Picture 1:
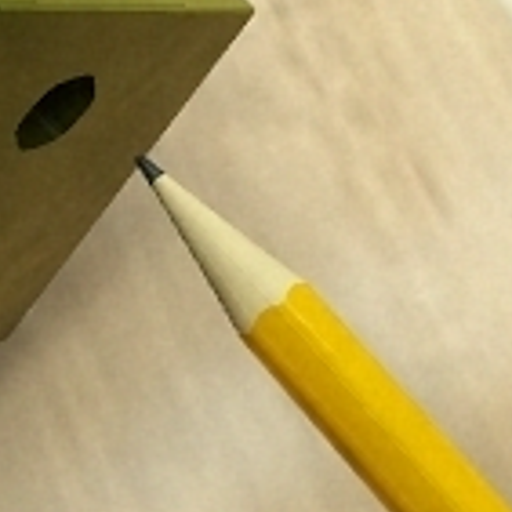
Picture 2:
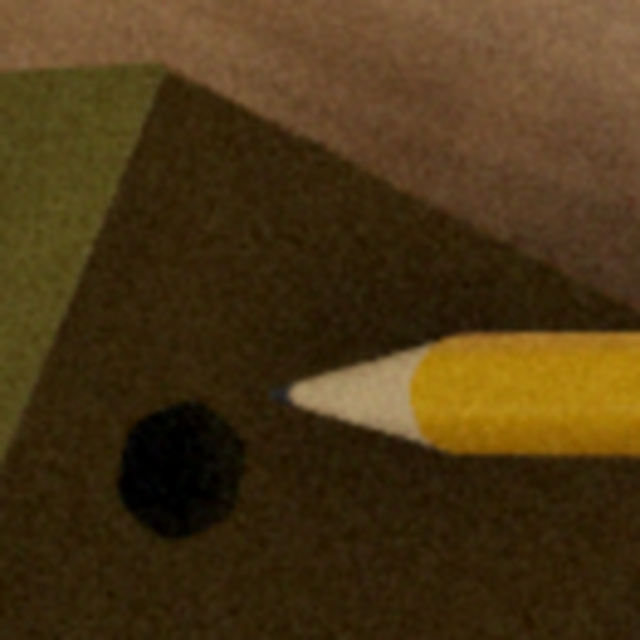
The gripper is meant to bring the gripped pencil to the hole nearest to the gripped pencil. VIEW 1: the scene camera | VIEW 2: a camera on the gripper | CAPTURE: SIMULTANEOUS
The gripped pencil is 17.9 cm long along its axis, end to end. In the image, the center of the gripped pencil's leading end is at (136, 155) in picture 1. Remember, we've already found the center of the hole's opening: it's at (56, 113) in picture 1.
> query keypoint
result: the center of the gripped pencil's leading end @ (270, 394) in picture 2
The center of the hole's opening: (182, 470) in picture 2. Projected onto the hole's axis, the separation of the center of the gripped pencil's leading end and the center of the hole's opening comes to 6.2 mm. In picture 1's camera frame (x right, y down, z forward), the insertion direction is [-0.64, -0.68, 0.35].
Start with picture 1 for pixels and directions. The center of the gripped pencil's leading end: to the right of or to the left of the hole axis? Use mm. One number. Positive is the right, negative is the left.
2.8
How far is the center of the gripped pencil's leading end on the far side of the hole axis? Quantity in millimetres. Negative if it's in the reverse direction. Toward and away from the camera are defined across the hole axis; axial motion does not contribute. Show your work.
Picture 1: leading end at (136, 155), hole at (56, 113)
Picture 2: leading end at (270, 394), hole at (182, 470)
Let g be the gap along the axis, d the offset away from picture 1's camera, and s the offset to the right in picture 1
s ≈ 2.8 mm
In picture 1 it looks 7.6 mm out along the axis: 0.91 g + 0.41 d - 0.01 s = 7.6
In picture 2 it looks -5.3 mm across the axis (down is positive): -0.68 d - 0.73 s = -5.3
Solving: g = 6.2 mm, d = 4.8 mm
=> 4.8
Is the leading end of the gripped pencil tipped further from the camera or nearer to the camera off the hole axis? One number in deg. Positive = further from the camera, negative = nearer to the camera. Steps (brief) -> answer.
If it were straight, the gripped pencil would be seen about 71° from end-on
It's seen about 74° from end-on
Its back end leans 74 - 71 = 3° further from the camera, so its leading end points nearer to the camera
=> -3
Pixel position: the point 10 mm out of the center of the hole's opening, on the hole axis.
(128, 193)
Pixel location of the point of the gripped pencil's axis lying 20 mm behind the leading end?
(286, 326)
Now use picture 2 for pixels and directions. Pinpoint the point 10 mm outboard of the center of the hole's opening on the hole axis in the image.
(273, 476)
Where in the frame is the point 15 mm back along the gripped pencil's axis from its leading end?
(424, 394)
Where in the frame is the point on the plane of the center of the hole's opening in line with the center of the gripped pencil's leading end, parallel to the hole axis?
(214, 392)
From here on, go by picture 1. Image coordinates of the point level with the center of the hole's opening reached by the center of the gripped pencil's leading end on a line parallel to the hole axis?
(93, 108)
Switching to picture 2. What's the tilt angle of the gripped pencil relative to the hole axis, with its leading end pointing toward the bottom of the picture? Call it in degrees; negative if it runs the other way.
1
